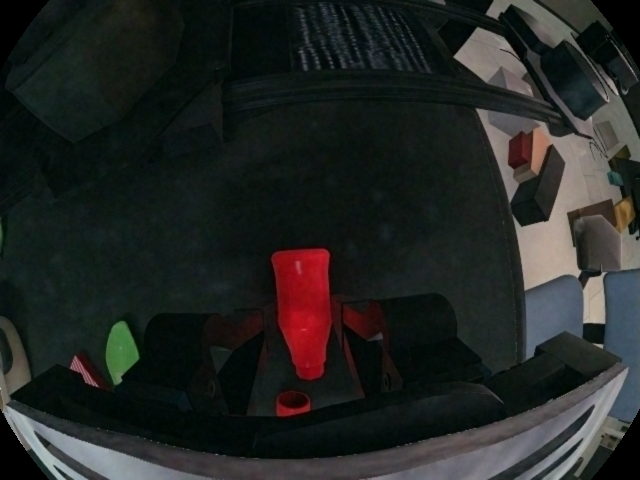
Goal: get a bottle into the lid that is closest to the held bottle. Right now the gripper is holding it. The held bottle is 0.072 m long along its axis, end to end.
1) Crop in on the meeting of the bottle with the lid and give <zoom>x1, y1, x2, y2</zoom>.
<zoom>240, 270, 380, 410</zoom>
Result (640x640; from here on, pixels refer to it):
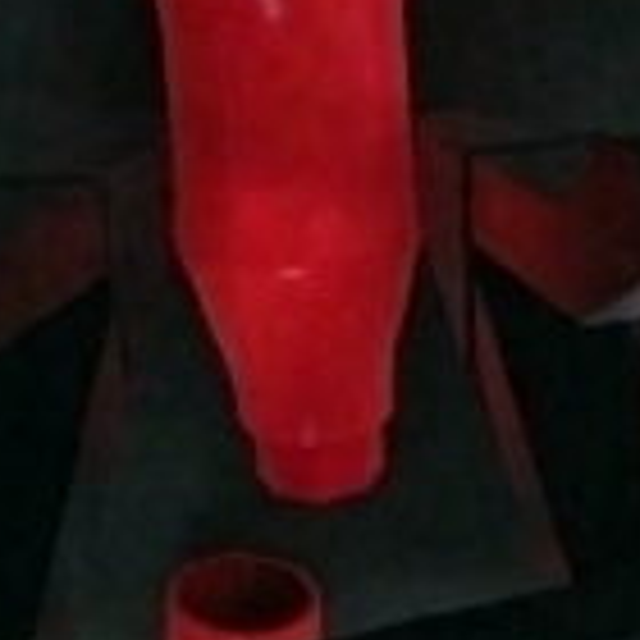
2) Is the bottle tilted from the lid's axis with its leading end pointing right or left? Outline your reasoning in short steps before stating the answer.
Leading end at (321, 470)
50 mm back along its center line: (288, 95)
If it were straight, that would be at (348, 94)
The difference has a component of 60.1 px left
At about 8.61 px/mm, that's 60.1 / 8.61 = 7.0 mm
Its back end leans asin(7.0 / 50) = 8° that way, so its leading end points right
Final answer: right
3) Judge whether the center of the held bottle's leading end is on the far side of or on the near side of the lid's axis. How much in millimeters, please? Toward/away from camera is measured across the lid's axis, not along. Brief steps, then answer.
Leading end at (321, 470), lid at (244, 593)
Gap along the axis ≈ 20.6 mm
Pushed straight in, it lands at (312, 595)
Its miss has a component of 2.4 px to the far side
Scale that way ≈ 4.14 px/mm
Offset = 2.4 / 4.14 = 0.6 mm
Final answer: 0.6 mm to the far side
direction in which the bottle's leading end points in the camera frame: [0.07, 1.00, 0.01]
